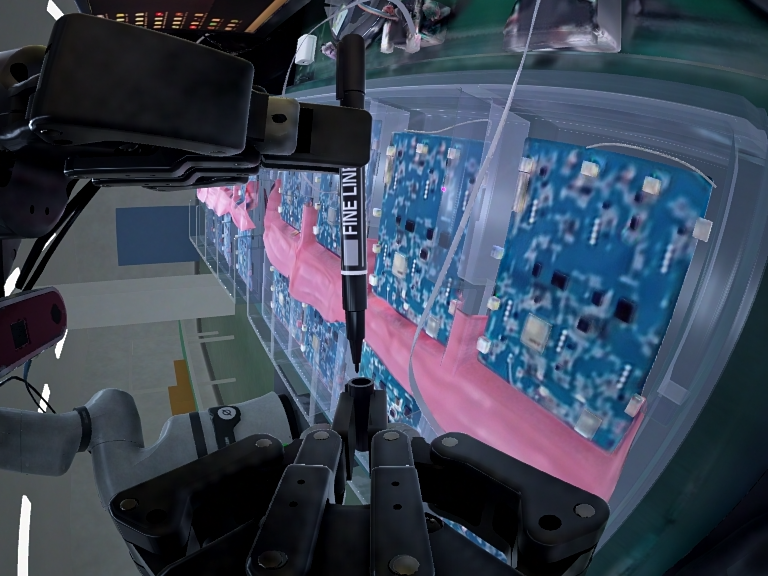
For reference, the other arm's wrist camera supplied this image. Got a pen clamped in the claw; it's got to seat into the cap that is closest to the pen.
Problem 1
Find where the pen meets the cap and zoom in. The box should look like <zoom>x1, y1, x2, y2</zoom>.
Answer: <zoom>300, 290, 440, 430</zoom>
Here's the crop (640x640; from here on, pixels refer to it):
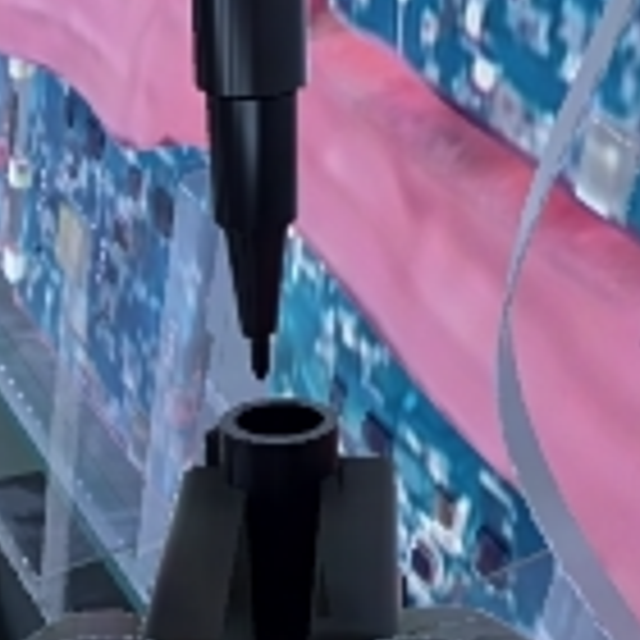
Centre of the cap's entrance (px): (279, 420)
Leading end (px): (261, 380)
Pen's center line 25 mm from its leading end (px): (252, 101)
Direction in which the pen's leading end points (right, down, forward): [0.01, 0.99, 0.15]
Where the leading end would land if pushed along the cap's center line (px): (263, 441)
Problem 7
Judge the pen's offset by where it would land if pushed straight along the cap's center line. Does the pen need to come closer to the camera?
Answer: No.
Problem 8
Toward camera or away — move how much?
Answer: 4.5 mm away from the camera.
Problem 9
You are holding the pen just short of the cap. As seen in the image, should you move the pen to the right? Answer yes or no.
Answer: Yes
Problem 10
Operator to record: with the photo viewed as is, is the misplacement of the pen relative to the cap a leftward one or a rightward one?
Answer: Leftward
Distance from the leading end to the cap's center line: 4.7 mm
